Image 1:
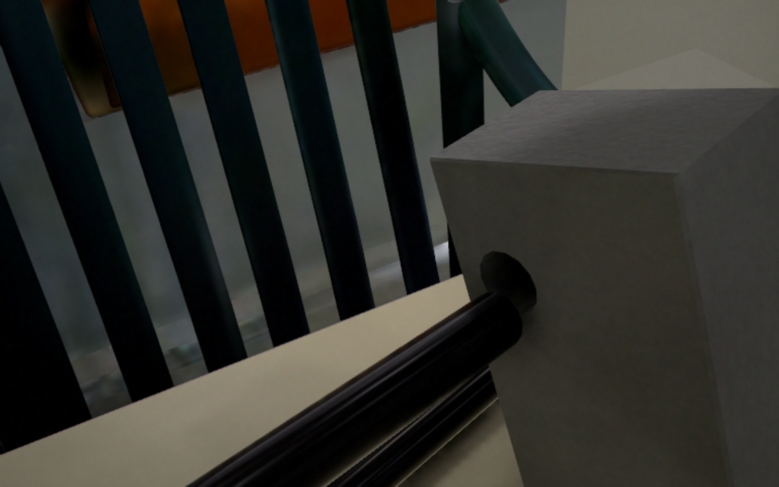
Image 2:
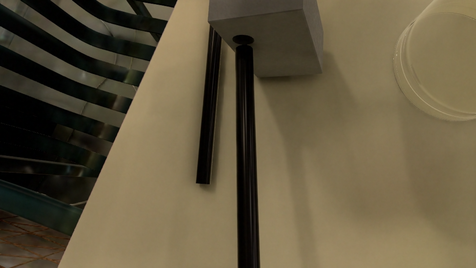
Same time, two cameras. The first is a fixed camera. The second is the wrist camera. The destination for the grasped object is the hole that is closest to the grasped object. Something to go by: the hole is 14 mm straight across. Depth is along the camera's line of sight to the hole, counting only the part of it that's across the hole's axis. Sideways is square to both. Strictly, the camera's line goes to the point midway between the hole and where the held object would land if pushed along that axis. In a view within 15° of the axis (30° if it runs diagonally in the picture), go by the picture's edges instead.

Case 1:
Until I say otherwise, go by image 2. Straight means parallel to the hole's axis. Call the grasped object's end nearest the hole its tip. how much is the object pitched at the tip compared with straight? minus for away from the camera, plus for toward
-12°
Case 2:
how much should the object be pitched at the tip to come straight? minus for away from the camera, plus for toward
+12°
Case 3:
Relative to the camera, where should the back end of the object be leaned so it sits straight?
Away from the camera
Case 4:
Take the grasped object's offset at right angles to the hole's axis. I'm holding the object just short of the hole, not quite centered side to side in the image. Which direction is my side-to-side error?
Rightward.
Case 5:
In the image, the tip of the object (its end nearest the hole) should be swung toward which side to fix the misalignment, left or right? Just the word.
right
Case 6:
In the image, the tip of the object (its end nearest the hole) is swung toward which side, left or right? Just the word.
left
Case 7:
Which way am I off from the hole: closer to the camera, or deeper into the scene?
Deeper into the scene.
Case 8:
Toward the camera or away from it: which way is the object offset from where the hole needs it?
Away
